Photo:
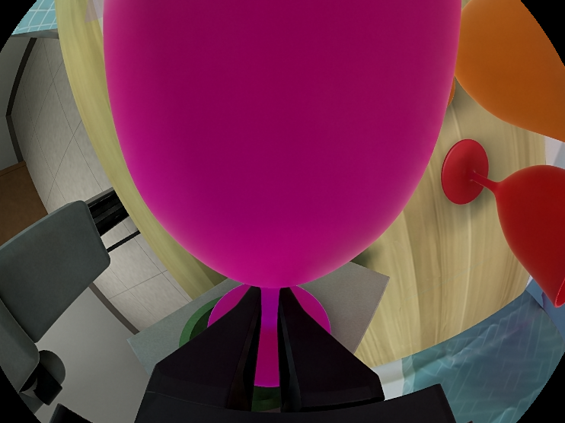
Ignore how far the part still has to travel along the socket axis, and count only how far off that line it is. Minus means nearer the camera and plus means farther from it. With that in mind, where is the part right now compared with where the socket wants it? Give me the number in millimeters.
+5.3 mm
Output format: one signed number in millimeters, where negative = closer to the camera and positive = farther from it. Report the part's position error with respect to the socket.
5.3
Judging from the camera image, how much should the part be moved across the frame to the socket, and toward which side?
11.0 mm toward the left
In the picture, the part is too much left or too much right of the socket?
Too much right
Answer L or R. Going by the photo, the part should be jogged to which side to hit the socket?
L
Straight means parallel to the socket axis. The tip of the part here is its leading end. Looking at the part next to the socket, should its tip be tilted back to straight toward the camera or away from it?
Its tip should be tilted back toward the camera.
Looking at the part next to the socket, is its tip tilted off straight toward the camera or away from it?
Its tip is tilted off away from the camera.
